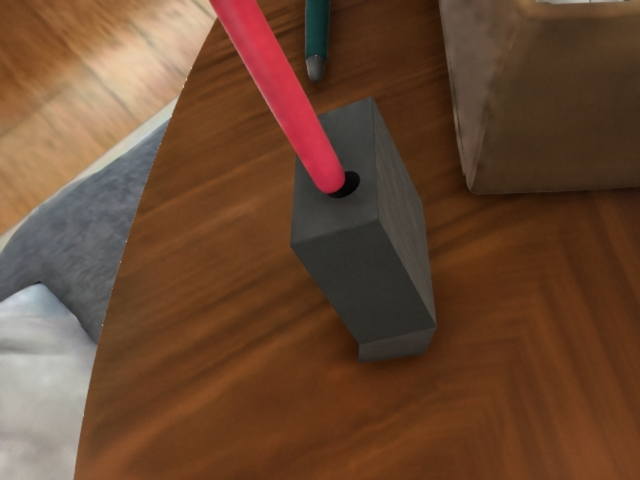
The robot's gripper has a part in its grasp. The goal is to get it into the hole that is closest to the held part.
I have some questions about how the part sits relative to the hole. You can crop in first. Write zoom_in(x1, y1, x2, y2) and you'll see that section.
zoom_in(230, 60, 390, 220)
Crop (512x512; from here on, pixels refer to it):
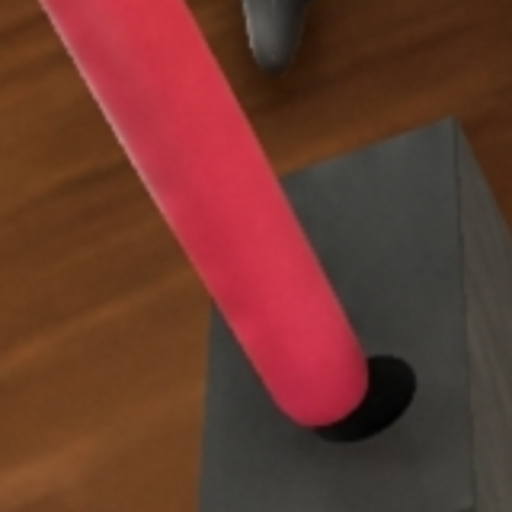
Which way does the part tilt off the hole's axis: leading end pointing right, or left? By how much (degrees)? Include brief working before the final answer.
Leading end at [332, 401]
30 mm back along its center line: [190, 143]
If it were straight, that would be at [184, 145]
The difference has a component of 6.6 px right
At about 12.6 px/mm, that's 6.6 / 12.6 = 0.5 mm
Its back end leans asin(0.5 / 30) = 1° that way, so its leading end points left
=> Left, 1 degree
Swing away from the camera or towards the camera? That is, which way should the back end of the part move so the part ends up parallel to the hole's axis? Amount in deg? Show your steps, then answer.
Leading end at [332, 401]
30 mm back along its center line: [190, 143]
If it were straight, that would be at [184, 145]
The difference has a component of 1.5 px towards the camera
At about 6.59 px/mm, that's 1.5 / 6.59 = 0.2 mm
Its back end leans asin(0.2 / 30) = 0° that way
=> 0 degrees
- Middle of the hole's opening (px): [362, 398]
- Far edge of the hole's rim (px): [343, 367]
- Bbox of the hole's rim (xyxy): [308, 355, 416, 443]
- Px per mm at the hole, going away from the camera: 7.1
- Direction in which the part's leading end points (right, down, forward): [0.39, 0.63, 0.67]
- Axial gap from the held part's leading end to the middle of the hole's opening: 1.3 mm
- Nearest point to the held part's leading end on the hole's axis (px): [356, 389]
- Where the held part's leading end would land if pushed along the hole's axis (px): [338, 411]
